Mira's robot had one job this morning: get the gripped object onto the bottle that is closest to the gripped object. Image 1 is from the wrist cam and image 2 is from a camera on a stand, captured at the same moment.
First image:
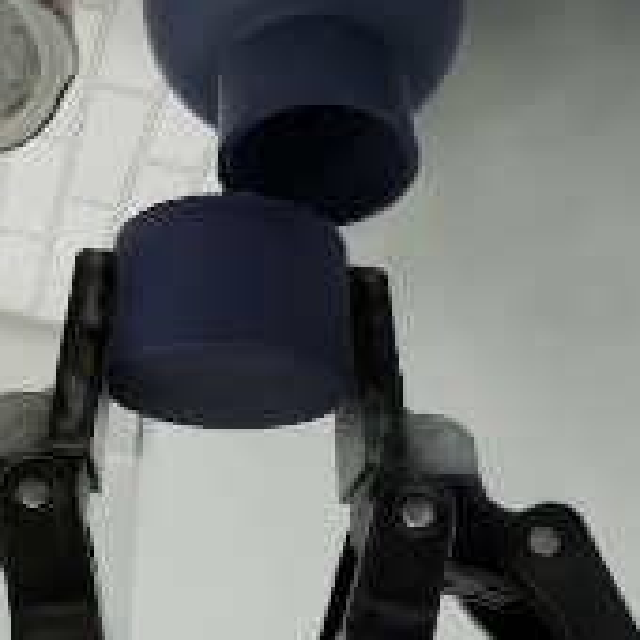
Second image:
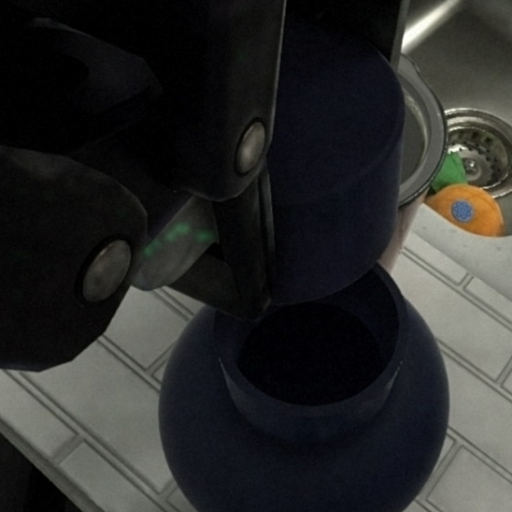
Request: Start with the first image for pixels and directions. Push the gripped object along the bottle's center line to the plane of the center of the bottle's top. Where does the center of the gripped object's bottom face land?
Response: (231, 211)
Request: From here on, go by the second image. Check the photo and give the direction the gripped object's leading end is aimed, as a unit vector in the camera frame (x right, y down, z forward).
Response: [-0.07, 0.53, 0.85]
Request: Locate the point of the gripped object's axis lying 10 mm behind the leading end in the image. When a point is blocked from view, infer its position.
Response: (279, 173)
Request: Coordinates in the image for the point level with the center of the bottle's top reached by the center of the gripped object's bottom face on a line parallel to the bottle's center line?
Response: (286, 235)
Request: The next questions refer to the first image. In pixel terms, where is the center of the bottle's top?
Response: (318, 168)
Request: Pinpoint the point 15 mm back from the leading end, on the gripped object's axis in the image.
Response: (228, 328)
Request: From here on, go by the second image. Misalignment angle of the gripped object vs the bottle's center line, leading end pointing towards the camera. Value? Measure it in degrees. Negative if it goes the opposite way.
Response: 3
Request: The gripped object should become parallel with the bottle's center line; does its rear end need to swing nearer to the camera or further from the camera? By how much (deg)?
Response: 3° nearer
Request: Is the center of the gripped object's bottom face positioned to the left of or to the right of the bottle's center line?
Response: Left
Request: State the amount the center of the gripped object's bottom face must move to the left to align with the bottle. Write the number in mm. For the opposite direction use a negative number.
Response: -5.4
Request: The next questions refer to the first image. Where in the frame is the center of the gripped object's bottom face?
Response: (231, 253)
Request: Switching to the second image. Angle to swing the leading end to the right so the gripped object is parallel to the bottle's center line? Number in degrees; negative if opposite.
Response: -5
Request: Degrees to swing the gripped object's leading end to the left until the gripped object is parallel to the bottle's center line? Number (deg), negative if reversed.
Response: 5
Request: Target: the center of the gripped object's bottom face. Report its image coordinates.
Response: (285, 208)
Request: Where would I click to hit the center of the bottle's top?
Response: (314, 321)
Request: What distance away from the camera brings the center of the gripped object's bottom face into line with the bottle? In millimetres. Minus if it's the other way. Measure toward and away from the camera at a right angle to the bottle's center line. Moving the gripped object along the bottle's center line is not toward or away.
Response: -19.1
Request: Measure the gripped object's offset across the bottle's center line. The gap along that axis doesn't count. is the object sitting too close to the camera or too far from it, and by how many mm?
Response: too far from the camera, 19.1 mm
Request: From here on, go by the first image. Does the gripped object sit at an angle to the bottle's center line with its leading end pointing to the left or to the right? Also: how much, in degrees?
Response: 1° right
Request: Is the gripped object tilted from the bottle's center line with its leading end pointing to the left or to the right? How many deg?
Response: 1° right
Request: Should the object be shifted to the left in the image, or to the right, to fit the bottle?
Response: It should be shifted to the right.
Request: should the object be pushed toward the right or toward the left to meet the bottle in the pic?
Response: toward the right
